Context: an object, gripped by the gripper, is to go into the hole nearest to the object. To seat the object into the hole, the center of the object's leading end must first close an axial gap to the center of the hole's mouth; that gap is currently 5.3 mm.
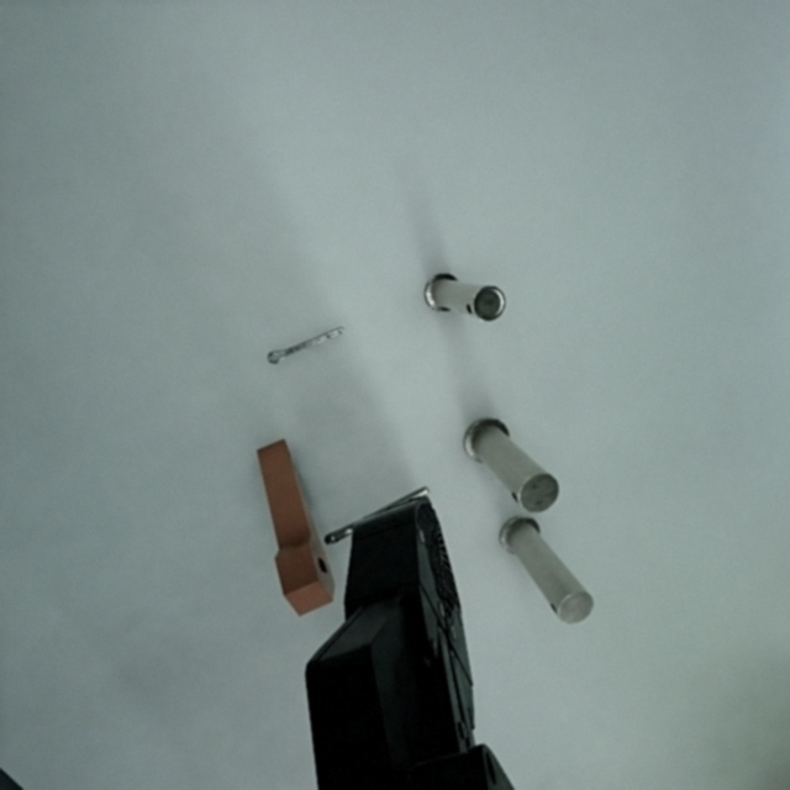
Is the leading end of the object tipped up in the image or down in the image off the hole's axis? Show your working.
Leading end at (325, 541)
50 mm back along its center line: (422, 493)
If it were straight, that would be at (424, 498)
The difference has a component of 6.1 px up in the image
At about 2.19 px/mm, that's 6.1 / 2.19 = 2.8 mm
Its rear end leans asin(2.8 / 50) = 3° that way, so its leading end points down in the image
So: Down
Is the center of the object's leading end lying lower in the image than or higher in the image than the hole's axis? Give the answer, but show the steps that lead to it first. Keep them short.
Leading end at (325, 541), hole at (322, 565)
Gap along the axis ≈ 5.3 mm
Pushed straight in, it lands at (314, 546)
Its miss has a component of 20.4 px up in the image
Scale that way ≈ 2.25 px/mm
Offset = 20.4 / 2.25 = 9.1 mm
So: Higher
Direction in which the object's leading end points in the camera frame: [-0.90, 0.44, -0.07]
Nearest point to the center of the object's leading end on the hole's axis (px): (333, 560)
